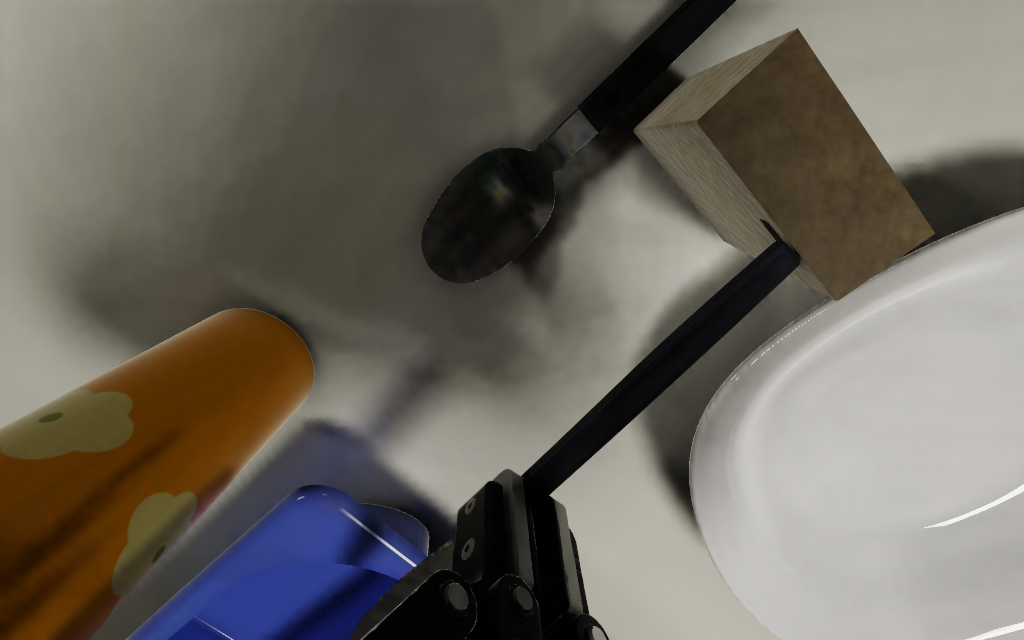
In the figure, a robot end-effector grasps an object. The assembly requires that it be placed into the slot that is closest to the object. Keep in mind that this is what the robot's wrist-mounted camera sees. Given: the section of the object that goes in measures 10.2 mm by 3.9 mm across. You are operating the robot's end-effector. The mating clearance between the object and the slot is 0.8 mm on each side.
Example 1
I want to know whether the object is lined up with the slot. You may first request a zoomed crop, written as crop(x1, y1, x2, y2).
crop(660, 200, 860, 400)
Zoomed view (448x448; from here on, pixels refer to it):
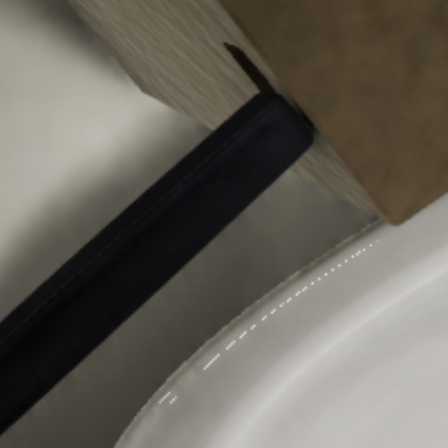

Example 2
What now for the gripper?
Swing the object's rear end 5.9° up in the image, pivoting on its leading end. Roll it 15.1° counterclockwise, as seen from its rear end. Shift the object 5 mm up in the image and 4 mm farther from the camera. Then guide it straight in.
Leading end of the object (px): (295, 111)
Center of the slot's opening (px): (260, 81)
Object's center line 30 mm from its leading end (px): (89, 300)
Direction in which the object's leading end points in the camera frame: [0.64, -0.71, -0.29]

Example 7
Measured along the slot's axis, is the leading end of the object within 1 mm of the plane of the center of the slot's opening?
Yes
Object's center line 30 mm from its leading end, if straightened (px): (70, 281)
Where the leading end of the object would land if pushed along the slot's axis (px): (298, 109)
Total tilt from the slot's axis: 6.0°
